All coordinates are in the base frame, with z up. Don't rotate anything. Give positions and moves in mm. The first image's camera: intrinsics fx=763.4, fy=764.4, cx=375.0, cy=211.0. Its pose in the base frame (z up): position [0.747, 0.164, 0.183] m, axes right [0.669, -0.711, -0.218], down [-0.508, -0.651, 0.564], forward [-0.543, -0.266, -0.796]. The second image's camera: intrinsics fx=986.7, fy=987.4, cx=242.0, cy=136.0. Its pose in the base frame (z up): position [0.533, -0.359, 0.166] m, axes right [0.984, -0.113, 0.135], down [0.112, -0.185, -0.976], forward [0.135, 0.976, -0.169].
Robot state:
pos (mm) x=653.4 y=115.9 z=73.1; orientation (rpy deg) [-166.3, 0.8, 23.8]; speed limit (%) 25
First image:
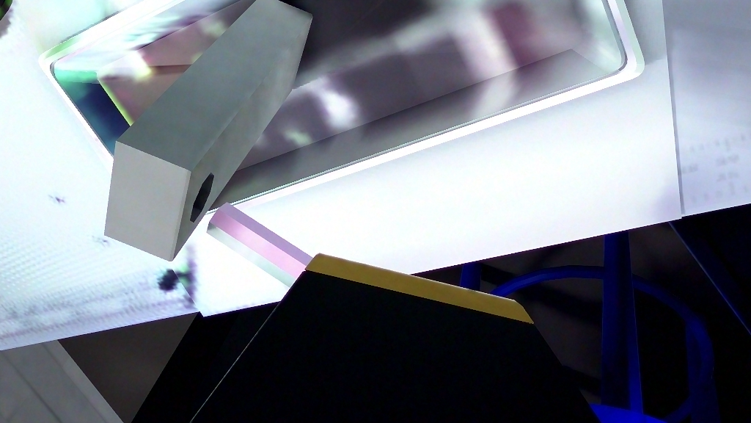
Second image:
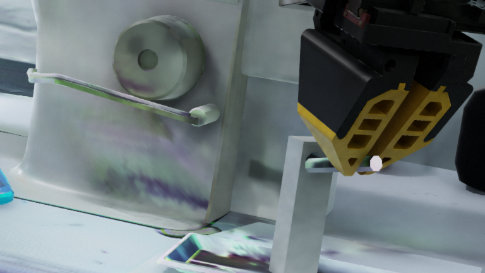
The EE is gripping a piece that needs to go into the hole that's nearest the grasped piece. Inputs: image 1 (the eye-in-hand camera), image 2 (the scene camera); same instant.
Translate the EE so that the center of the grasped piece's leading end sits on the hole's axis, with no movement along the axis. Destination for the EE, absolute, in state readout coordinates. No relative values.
x=657.5 y=117.8 z=74.2

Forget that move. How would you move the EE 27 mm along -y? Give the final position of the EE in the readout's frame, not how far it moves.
x=653.4 y=88.9 z=73.1

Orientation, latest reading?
[-166.3, 0.8, 23.8]
